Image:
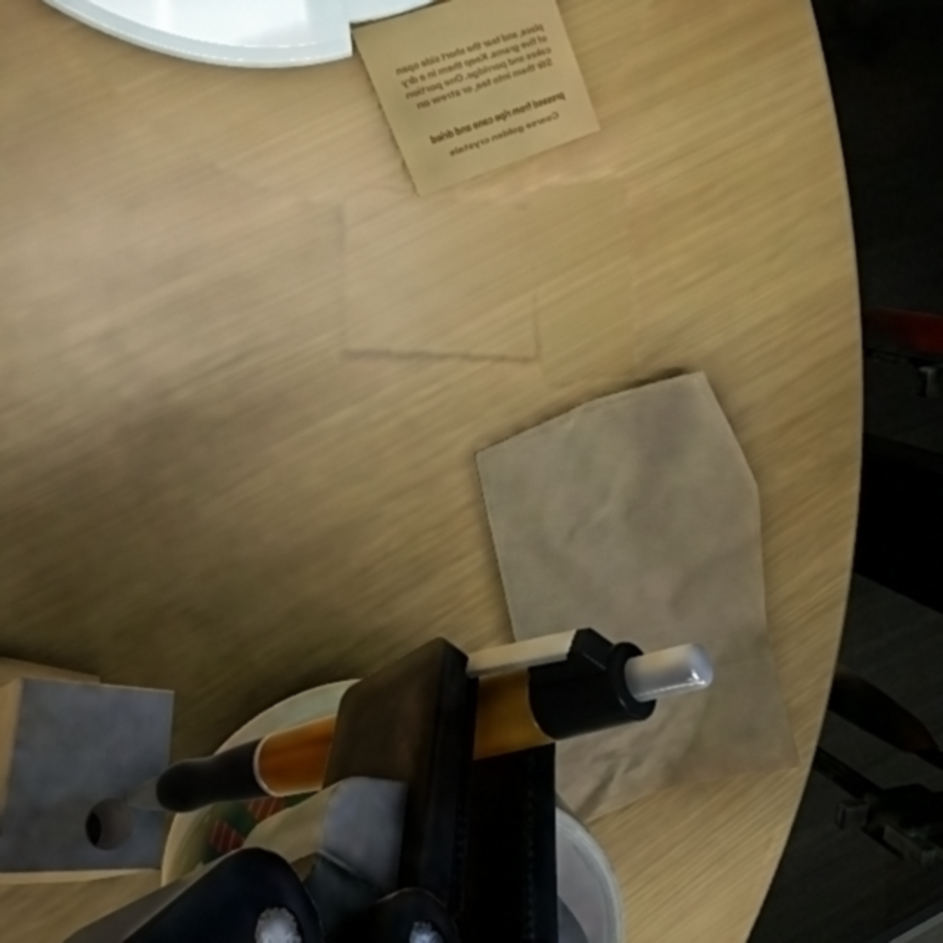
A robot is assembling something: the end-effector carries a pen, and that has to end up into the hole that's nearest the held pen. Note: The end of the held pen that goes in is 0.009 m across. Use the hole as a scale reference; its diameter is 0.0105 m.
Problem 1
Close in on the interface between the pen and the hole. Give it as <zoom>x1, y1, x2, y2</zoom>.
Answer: <zoom>40, 710, 200, 870</zoom>
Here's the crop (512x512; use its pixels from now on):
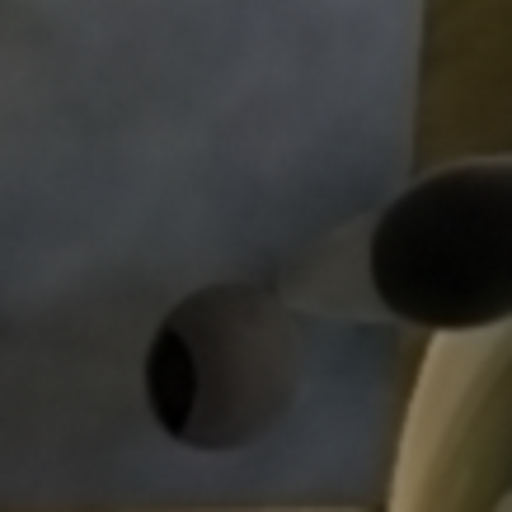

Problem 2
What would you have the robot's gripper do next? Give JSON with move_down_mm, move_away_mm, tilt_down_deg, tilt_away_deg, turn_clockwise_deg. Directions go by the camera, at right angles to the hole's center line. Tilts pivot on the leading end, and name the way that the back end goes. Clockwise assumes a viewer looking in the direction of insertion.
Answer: {"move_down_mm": 3.8, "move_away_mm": -4.9, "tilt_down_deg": -1, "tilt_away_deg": -5, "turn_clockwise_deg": 0}

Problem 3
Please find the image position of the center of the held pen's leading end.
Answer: [293, 285]

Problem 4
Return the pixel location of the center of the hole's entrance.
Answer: [225, 365]

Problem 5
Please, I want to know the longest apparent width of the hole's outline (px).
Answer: 174 px

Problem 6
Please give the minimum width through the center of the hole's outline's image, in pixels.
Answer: 151 px

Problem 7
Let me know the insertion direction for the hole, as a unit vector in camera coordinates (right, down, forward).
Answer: [-0.67, 0.36, 0.65]

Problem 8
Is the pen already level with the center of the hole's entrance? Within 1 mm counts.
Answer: Yes

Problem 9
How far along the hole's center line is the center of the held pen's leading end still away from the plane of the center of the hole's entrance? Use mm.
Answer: 0.7 mm

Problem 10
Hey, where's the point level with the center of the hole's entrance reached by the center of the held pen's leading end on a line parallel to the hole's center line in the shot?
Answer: [288, 287]
